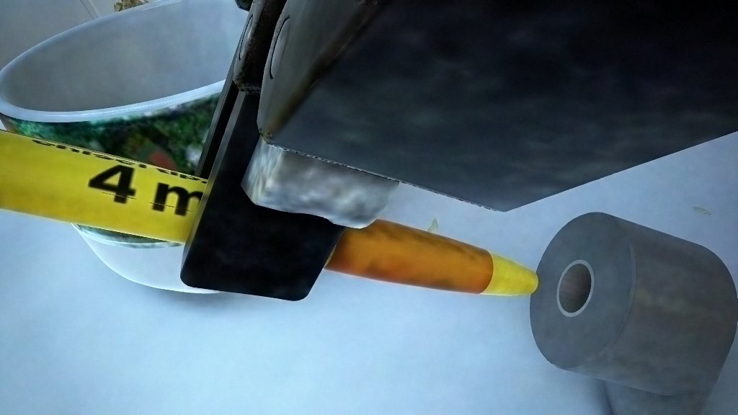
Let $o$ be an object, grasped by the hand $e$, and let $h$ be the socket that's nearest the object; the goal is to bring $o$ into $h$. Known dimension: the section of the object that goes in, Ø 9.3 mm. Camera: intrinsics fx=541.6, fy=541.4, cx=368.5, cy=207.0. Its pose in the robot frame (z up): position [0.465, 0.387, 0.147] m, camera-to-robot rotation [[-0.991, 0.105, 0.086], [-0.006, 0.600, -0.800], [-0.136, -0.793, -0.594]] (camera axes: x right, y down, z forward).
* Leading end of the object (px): (531, 282)
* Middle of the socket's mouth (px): (574, 288)
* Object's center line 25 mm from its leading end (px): (439, 263)
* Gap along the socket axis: 10.4 mm
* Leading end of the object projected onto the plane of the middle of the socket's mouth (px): (570, 294)
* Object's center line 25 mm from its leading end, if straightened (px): (431, 253)
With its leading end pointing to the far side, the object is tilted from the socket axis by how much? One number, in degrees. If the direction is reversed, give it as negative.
11
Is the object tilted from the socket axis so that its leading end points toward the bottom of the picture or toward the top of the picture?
Up
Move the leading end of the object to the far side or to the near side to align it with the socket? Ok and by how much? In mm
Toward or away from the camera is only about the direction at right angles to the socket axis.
0.7 mm to the near side
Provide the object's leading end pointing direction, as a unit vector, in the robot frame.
[-0.83, -0.19, -0.53]
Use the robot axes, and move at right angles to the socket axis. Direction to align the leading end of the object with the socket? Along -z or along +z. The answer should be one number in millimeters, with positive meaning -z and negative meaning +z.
-1.5
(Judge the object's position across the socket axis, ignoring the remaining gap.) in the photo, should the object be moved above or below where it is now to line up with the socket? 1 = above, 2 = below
1
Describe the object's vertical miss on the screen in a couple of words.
Too far down
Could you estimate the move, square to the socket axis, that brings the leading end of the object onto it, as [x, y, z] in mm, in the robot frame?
[-0.8, -0.4, 1.5]
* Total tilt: 12°
